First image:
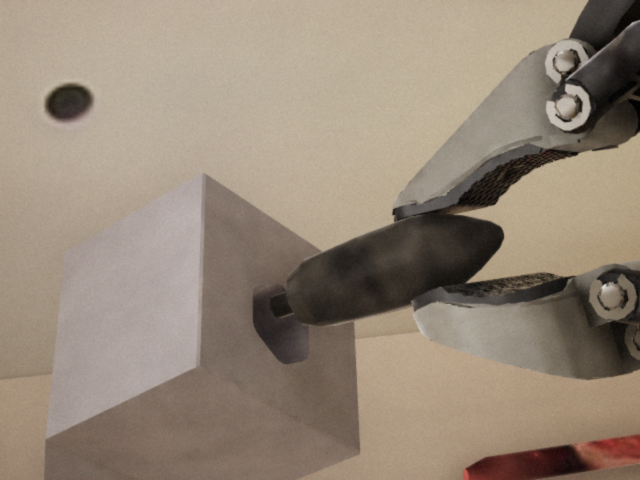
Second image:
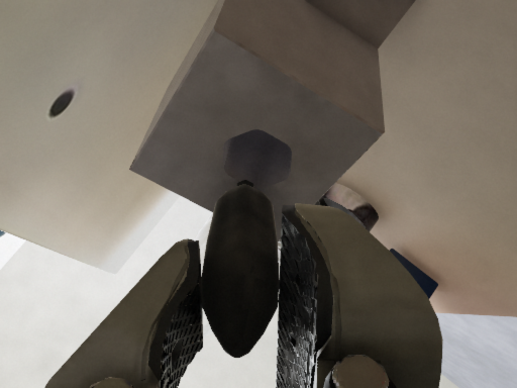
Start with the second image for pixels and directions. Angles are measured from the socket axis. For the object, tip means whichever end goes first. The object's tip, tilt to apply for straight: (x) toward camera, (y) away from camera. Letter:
x
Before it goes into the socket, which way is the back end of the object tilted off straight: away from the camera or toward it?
The back end is tilted 5° toward the camera.
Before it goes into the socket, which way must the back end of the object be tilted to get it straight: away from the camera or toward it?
The back end must be tilted 5° away from the camera.
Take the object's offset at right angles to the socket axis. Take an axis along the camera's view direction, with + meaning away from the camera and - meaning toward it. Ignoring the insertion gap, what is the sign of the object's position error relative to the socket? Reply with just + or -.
+
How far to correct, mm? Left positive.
-1.7 mm
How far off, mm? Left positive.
1.7 mm
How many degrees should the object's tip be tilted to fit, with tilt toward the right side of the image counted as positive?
6°
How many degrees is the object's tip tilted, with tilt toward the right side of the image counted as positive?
-6°
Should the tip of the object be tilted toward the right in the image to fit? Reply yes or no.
yes
